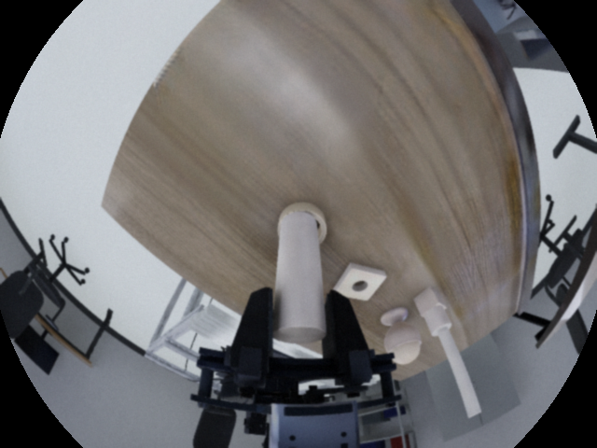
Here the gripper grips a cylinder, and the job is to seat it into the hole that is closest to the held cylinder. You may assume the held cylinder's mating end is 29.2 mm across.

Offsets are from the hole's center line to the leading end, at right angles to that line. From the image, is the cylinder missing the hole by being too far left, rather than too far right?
Yes
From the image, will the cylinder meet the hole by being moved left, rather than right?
No
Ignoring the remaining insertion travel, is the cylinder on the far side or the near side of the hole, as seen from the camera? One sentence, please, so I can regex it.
It is on the near side.
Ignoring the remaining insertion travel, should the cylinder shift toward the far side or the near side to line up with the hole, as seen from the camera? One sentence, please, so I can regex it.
It should shift toward the far side.
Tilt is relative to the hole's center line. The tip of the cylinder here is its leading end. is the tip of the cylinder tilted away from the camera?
no
